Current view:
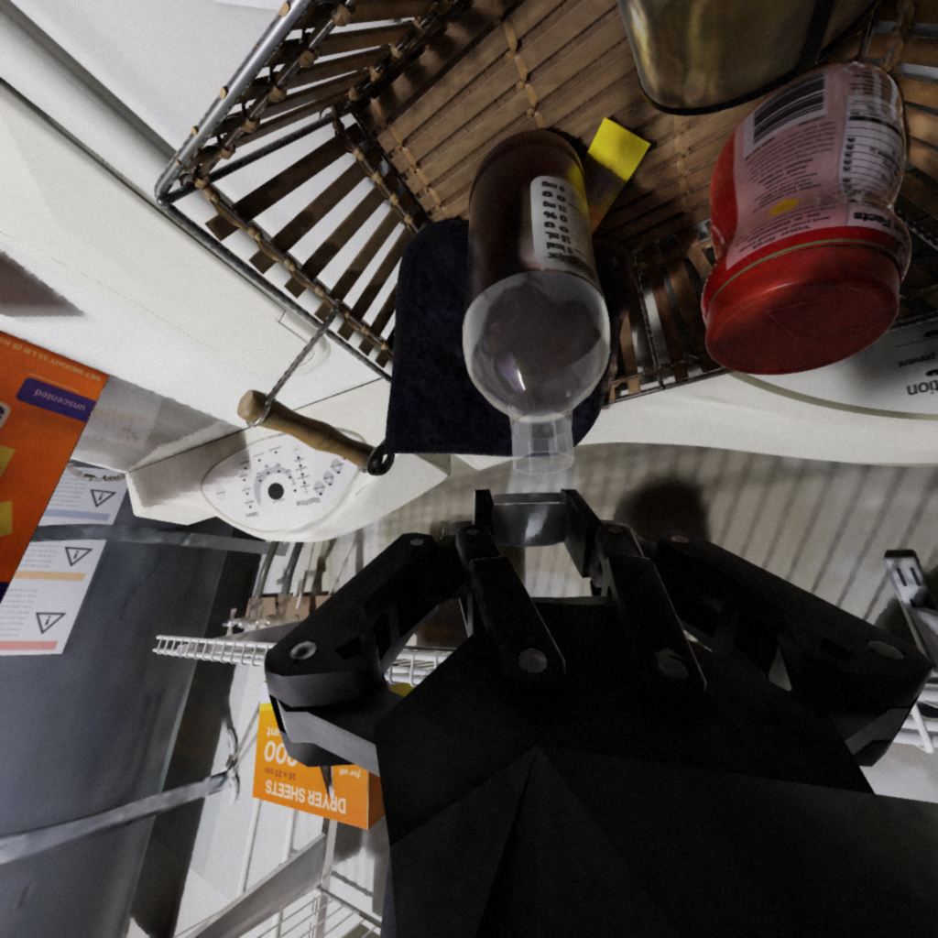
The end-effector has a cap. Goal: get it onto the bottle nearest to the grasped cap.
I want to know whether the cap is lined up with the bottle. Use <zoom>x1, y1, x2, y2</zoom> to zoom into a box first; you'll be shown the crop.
<zoom>440, 400, 600, 560</zoom>
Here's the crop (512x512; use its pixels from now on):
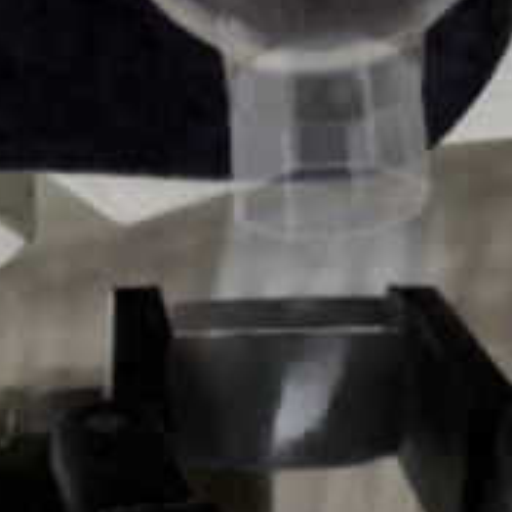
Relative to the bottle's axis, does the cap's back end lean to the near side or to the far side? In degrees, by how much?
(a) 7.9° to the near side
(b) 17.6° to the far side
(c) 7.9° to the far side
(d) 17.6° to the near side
b
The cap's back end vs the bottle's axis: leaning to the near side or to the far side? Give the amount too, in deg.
Far side, 17.6°
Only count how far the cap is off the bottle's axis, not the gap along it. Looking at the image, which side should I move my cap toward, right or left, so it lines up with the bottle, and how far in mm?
Right, 6.6 mm
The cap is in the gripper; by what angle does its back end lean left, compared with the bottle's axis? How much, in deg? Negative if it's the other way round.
+1.1
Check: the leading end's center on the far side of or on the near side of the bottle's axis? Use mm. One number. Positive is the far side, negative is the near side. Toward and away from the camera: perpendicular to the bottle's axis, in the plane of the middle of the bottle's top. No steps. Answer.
+6.2
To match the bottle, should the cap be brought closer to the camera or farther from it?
Closer
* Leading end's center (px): (284, 299)
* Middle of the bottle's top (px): (329, 204)
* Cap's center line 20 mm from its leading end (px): (289, 452)
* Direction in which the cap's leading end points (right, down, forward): [-0.02, -1.00, 0.09]
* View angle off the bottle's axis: 66.8°
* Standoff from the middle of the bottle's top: 10.7 mm
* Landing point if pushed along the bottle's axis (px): (280, 225)
